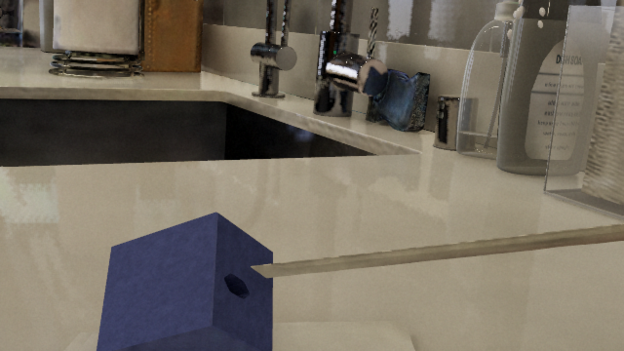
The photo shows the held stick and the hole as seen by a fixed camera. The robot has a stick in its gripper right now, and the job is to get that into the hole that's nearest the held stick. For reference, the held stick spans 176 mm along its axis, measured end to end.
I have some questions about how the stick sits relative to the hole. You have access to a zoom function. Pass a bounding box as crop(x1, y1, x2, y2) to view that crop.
crop(180, 151, 380, 351)
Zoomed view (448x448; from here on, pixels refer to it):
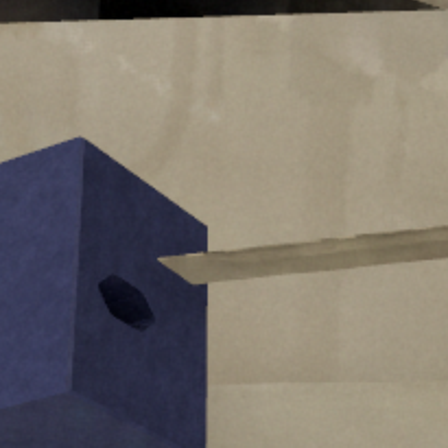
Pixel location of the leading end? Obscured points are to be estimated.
(175, 271)
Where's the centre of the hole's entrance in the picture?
(127, 303)
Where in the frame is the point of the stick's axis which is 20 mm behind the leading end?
(316, 256)
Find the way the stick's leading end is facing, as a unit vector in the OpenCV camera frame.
[-0.88, 0.15, 0.45]
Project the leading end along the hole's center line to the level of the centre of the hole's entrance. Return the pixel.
(120, 287)
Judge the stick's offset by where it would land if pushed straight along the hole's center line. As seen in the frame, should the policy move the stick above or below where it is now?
Below
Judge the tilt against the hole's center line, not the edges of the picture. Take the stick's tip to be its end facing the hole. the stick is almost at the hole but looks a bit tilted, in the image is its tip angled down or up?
its tip is angled up.
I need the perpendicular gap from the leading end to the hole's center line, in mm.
2
